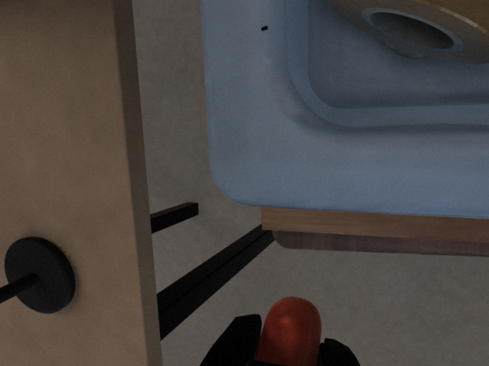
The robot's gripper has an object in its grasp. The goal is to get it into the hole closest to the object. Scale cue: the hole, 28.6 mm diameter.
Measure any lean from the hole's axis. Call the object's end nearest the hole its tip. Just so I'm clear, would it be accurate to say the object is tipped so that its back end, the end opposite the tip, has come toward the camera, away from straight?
Yes
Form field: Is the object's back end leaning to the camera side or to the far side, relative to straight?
The back end leans 22° to the camera side.
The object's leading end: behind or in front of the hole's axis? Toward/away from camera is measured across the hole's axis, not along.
Behind
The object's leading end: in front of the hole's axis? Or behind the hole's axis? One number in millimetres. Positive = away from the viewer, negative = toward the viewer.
+12.3
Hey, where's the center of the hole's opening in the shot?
[411, 31]
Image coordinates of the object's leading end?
[298, 297]
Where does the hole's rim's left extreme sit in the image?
[369, 17]
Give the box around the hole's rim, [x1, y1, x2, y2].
[370, 12, 454, 48]
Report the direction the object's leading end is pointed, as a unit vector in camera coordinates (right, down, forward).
[0.18, -0.98, 0.07]
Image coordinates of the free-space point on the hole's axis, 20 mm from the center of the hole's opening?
[385, 93]
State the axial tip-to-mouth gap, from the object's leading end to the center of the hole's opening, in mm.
112.9 mm
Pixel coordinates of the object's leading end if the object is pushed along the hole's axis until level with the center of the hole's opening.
[404, 39]
